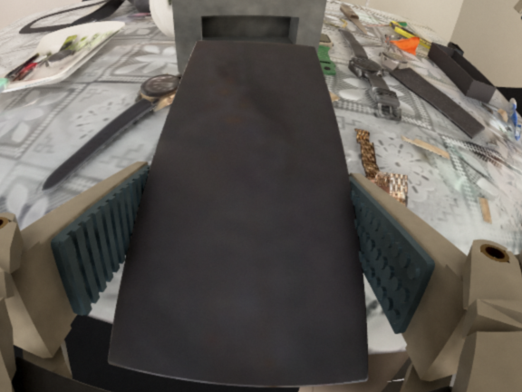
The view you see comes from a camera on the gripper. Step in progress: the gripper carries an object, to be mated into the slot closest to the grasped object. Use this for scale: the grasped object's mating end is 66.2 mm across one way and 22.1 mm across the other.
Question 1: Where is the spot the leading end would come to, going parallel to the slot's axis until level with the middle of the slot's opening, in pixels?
[246, 34]
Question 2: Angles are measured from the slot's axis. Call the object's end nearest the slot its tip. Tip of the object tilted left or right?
Right
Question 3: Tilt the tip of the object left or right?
Left
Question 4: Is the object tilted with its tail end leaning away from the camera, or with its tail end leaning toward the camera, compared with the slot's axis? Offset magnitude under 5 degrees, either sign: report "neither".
neither
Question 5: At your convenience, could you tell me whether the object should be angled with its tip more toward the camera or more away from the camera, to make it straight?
Away
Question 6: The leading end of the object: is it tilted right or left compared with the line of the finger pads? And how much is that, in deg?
right, 0.4 degrees
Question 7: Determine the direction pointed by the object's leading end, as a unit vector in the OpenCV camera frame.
[0.05, -0.82, 0.57]
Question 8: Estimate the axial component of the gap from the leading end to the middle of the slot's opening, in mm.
41 mm
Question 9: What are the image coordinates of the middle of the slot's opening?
[250, 30]
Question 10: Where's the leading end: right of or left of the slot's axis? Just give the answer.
left
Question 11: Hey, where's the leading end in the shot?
[255, 57]
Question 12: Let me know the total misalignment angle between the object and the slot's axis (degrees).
11.8 degrees
